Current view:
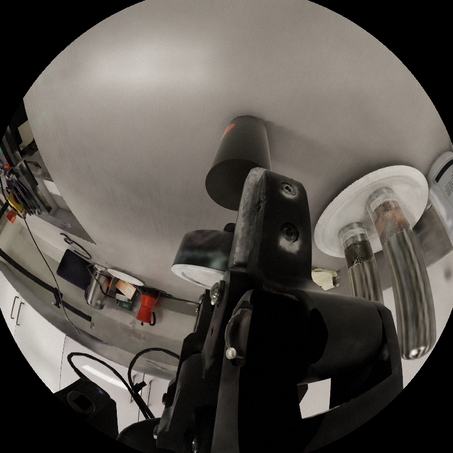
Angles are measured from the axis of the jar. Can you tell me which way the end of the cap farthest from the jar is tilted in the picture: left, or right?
Left
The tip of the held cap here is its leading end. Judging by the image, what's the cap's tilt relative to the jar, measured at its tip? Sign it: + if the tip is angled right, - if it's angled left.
5°
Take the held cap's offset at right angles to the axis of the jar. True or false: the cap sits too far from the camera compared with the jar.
False
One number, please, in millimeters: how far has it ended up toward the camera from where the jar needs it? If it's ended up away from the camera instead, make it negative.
+3.5 mm
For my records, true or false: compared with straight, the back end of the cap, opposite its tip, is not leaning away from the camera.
False
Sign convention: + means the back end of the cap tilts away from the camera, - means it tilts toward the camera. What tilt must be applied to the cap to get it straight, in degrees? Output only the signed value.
-6
